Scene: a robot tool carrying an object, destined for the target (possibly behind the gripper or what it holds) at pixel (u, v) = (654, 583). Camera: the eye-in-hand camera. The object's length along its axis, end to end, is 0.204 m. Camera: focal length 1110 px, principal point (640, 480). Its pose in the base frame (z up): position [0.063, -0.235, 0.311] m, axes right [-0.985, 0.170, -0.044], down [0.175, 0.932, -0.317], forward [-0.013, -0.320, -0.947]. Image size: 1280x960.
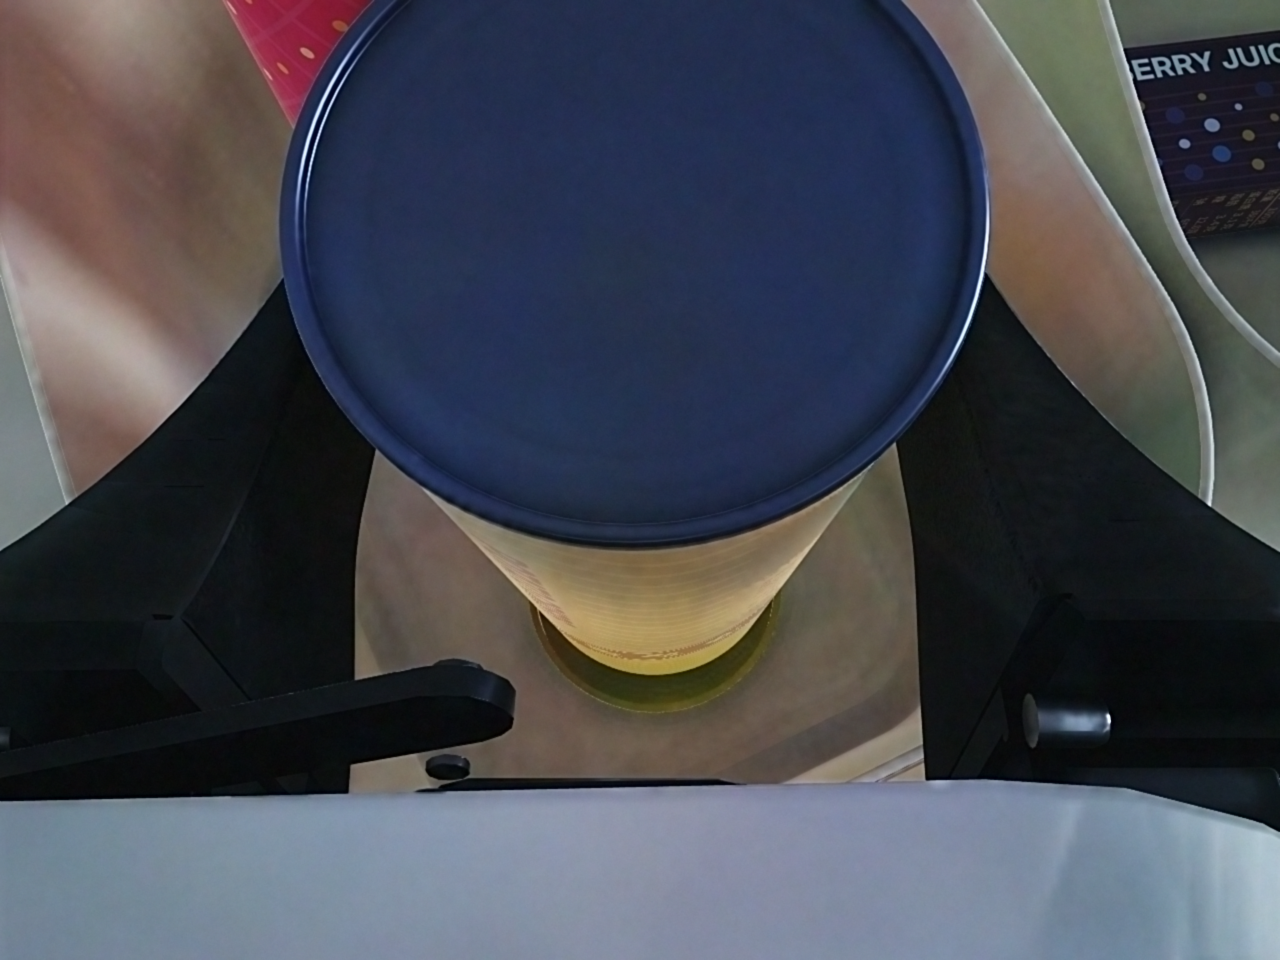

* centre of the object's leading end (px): (653, 551)
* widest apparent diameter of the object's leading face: 243 px
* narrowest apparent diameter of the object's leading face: 238 px
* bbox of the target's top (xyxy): [529, 464, 781, 711]
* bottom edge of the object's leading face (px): (654, 674)
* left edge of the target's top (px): (527, 584)
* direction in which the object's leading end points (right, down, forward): [0.02, 0.23, 0.97]
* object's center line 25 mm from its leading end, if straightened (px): (650, 526)
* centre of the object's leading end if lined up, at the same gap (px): (653, 576)
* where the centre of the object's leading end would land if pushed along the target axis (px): (654, 559)
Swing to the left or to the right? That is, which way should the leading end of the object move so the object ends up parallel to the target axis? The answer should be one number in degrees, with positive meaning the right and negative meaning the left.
1
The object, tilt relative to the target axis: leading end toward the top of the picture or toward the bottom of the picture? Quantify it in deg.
5 deg up
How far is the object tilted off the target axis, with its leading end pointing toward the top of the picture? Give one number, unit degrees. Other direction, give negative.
5
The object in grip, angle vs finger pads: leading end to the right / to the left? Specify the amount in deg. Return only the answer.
1 deg left
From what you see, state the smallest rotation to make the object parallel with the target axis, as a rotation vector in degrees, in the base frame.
[5, 0, 0]
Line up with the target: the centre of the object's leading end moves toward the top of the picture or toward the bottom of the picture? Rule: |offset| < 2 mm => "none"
down
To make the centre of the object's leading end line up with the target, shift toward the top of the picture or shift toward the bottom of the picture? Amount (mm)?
7 mm down
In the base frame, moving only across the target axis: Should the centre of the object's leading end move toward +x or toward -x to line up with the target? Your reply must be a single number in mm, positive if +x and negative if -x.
1
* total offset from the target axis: 7 mm
